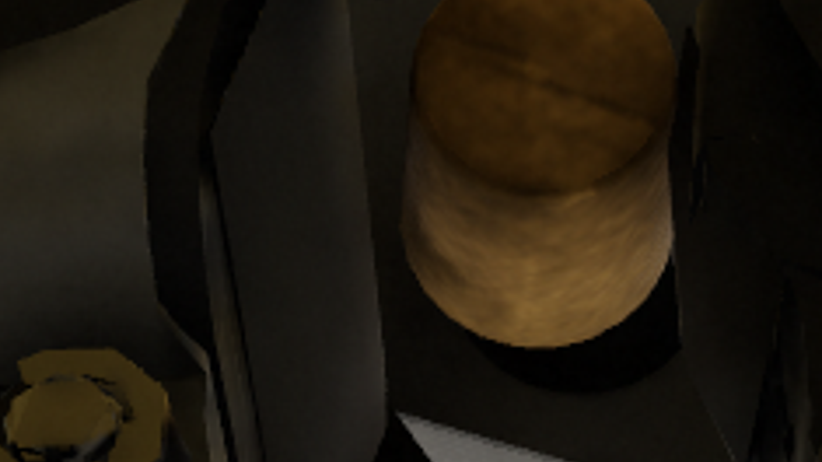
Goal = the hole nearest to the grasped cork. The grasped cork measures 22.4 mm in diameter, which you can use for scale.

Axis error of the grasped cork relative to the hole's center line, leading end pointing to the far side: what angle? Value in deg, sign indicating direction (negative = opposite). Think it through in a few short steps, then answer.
Leading end at (537, 214)
30 mm back along its center line: (543, 75)
If it were straight, that would be at (540, 62)
The difference has a component of 12.7 px to the near side
At about 13.57 px/mm, that's 12.7 / 13.57 = 0.9 mm
Its tail end leans asin(0.9 / 30) = 2° that way, so its leading end points to the far side
So: 2
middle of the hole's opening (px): (578, 263)
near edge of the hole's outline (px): (571, 394)
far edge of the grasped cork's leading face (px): (545, 87)
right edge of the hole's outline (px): (711, 271)
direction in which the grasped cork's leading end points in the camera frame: [0.00, 0.41, 0.91]
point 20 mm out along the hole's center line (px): (585, 182)
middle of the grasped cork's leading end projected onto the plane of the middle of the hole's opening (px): (536, 262)
